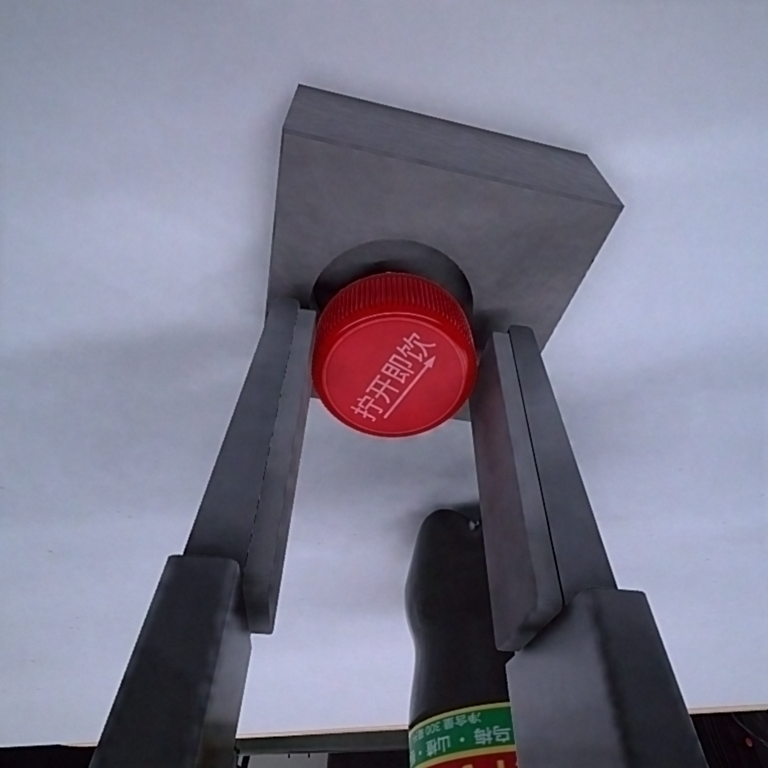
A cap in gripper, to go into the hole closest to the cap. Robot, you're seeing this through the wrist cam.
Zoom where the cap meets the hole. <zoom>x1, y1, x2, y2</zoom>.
<zoom>240, 150, 540, 450</zoom>
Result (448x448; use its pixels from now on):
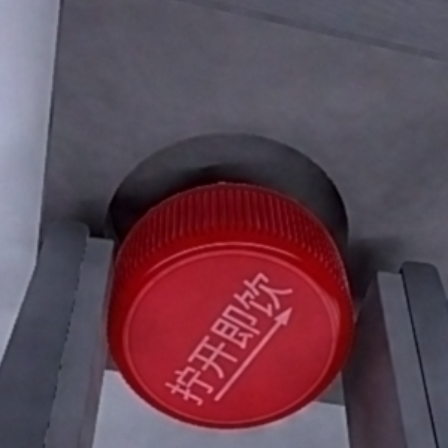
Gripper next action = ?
Swing the cap's rear end 8° to the far side, pivoting on its leading end. Shift the cap 4.4 mm to the near side. Then guide it straight in.
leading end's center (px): [227, 288]
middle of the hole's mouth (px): [226, 243]
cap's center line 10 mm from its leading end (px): [229, 331]
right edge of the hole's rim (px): [348, 239]
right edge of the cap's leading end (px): [342, 284]
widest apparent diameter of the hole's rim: 244 px
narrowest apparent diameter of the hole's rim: 199 px
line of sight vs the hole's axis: 36°
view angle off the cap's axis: 31°
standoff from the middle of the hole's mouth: 3.9 mm
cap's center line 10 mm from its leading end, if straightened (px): [229, 340]
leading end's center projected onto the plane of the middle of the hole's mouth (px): [227, 269]
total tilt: 8°
